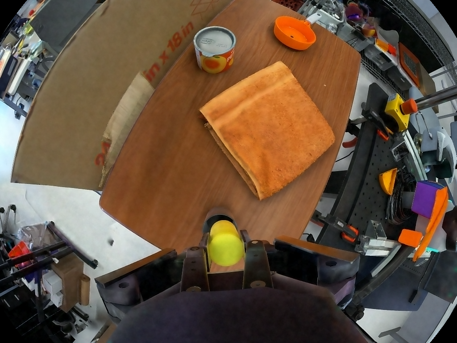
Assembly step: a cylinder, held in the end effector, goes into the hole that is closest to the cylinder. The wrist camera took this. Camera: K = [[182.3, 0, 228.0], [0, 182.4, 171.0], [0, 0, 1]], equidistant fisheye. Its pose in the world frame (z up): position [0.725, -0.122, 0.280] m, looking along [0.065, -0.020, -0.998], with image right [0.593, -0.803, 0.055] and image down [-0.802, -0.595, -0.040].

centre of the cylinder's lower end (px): [223, 232]
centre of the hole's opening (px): [220, 231]
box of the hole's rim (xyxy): [203, 214, 237, 246]
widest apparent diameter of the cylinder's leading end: 26 px
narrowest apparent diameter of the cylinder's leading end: 24 px
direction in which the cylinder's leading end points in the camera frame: [-0.07, 0.07, 1.00]
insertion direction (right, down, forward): [-0.05, 0.04, 1.00]
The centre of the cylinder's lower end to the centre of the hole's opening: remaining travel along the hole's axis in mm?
Can't tell exactly from this far: roughly 1 to 24 mm. A closer look would help.
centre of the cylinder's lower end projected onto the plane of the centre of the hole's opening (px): [223, 228]
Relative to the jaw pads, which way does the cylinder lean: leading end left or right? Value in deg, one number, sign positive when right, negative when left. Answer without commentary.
-2
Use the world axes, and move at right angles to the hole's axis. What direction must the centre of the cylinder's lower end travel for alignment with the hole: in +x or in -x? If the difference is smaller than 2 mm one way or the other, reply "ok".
-x
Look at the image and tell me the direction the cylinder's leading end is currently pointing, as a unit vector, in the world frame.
[-0.03, -0.01, -1.00]
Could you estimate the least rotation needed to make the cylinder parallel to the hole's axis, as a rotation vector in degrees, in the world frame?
[1, -2, 0]
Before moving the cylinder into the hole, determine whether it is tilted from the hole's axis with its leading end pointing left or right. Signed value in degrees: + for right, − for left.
-1
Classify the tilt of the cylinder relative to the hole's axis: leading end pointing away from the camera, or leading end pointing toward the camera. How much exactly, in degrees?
2° away
